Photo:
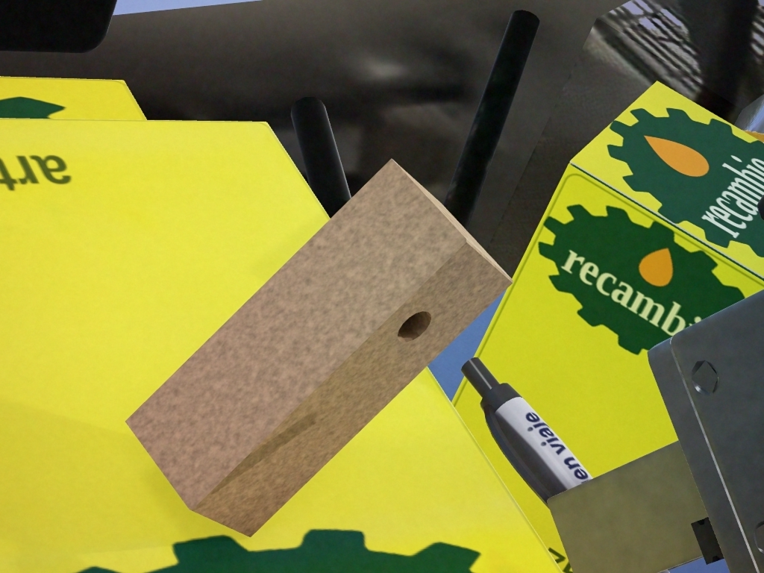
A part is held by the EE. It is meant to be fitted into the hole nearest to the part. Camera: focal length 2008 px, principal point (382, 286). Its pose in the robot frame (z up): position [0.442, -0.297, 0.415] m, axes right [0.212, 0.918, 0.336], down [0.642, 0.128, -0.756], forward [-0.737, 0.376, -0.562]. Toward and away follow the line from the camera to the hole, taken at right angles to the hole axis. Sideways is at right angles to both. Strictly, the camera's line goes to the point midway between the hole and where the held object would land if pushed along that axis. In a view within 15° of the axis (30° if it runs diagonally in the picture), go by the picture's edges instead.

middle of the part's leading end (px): (470, 365)
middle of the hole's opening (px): (414, 326)
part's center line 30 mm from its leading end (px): (546, 459)
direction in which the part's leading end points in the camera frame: [-0.55, -0.68, 0.49]
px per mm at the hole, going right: 4.4
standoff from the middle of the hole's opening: 12 mm
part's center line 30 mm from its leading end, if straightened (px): (548, 454)

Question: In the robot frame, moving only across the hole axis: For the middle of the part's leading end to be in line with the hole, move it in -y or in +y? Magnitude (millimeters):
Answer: -y, 9 mm

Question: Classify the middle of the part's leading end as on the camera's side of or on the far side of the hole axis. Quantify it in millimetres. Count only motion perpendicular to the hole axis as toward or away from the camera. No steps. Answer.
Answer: far side, 9 mm

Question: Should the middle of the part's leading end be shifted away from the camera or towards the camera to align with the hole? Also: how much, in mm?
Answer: towards, 9 mm

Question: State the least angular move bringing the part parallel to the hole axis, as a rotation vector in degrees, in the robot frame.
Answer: [1, -3, 0]

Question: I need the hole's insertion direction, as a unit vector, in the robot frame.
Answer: [-0.92, -0.40, 0.00]

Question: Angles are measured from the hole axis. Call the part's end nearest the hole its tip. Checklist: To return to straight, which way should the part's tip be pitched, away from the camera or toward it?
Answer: The tip should be pitched 2° away from the camera.

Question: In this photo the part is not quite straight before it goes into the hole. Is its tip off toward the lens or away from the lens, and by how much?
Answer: Toward the lens, 2°

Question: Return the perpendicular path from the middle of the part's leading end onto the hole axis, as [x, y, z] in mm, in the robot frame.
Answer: [3.8, -8.7, 3.2]

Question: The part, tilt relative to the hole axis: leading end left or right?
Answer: right
